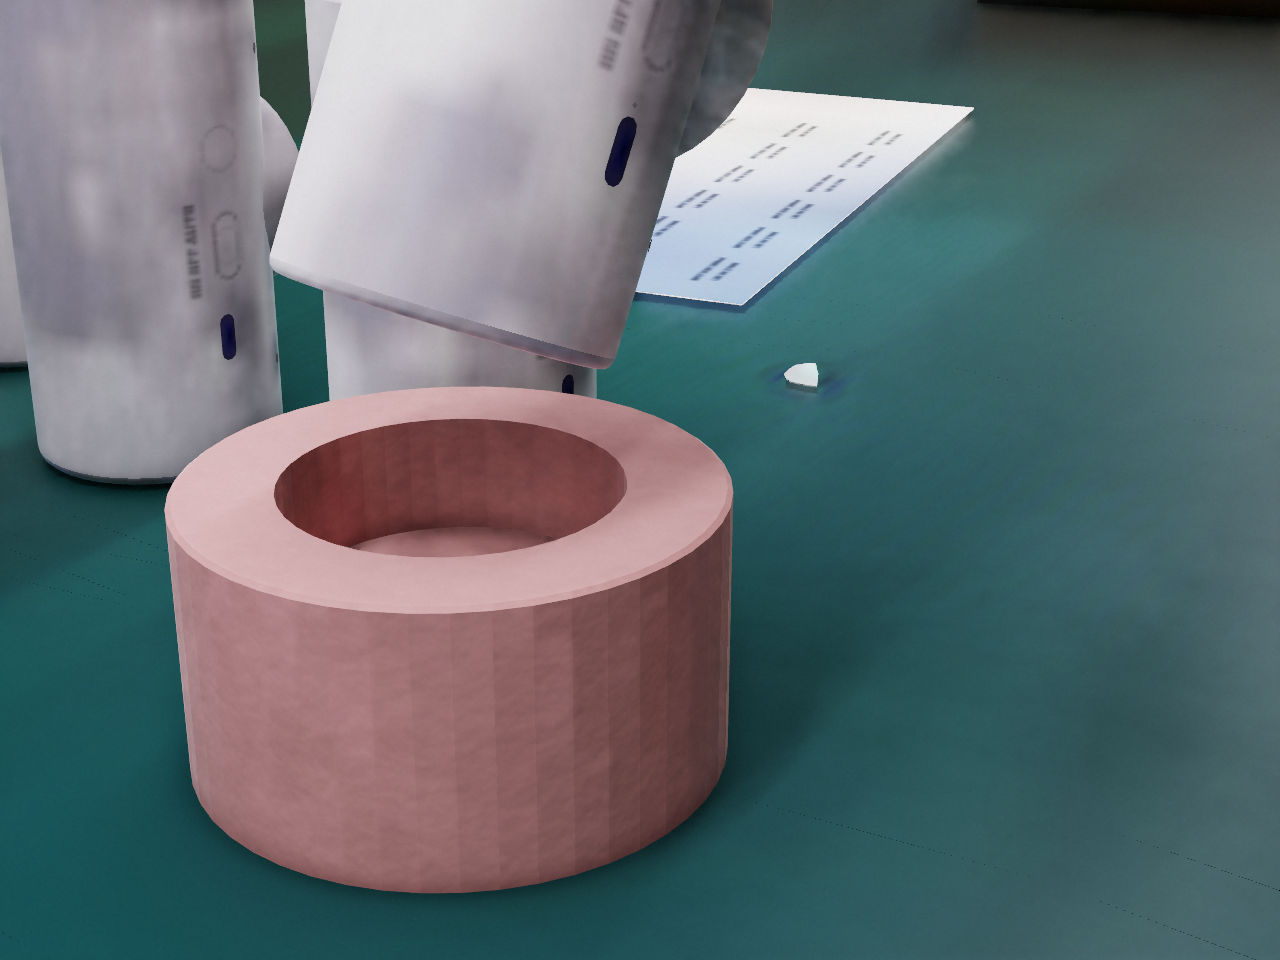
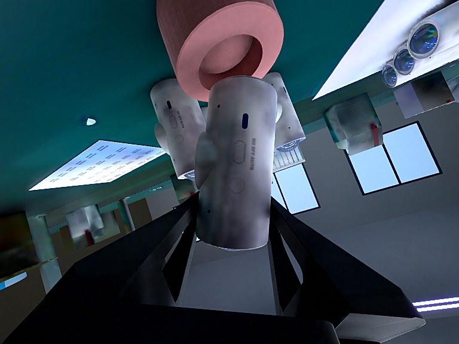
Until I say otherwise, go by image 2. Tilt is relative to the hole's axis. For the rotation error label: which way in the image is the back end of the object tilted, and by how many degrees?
Left, 24°
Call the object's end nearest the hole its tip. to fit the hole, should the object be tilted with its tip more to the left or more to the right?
left
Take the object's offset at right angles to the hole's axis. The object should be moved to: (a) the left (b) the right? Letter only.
a
